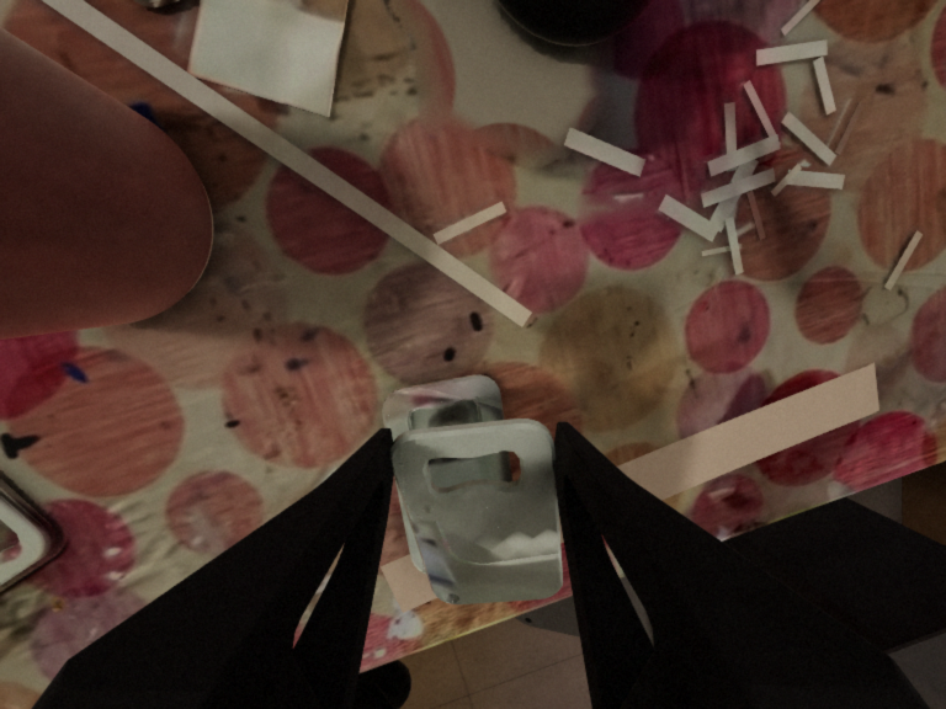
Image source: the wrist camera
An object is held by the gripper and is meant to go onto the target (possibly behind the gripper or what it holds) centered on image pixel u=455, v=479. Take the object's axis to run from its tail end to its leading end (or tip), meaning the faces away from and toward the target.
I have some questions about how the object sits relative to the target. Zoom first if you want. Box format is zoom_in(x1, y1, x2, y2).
zoom_in(270, 180, 780, 690)
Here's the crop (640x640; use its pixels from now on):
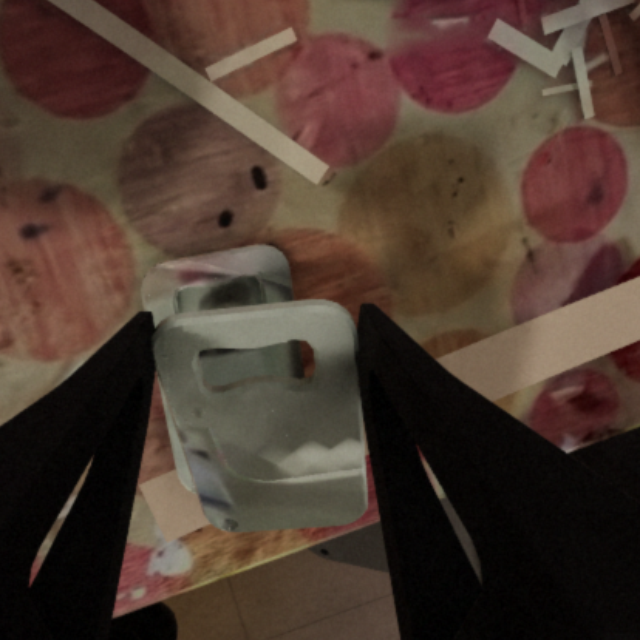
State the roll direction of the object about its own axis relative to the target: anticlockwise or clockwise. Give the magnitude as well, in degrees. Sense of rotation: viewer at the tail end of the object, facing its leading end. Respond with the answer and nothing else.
Anticlockwise, 1°
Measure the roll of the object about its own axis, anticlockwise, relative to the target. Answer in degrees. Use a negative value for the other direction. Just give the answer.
1
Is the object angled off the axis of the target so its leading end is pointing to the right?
Yes
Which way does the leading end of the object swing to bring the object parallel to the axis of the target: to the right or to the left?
Left
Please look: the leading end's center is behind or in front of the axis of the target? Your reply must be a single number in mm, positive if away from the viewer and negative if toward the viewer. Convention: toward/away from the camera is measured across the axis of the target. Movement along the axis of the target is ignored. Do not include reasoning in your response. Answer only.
-0.4
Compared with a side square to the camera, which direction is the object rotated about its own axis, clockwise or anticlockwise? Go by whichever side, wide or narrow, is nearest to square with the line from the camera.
Anticlockwise
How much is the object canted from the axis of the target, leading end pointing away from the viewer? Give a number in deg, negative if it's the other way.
-16
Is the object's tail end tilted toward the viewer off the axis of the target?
No
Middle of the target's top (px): [233, 375]
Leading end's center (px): [270, 425]
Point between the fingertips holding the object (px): [255, 326]
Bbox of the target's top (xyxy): [143, 250, 315, 490]
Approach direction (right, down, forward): [-0.15, -0.17, 0.97]
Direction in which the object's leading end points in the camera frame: [0.02, -0.47, 0.88]
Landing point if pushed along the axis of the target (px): [253, 368]
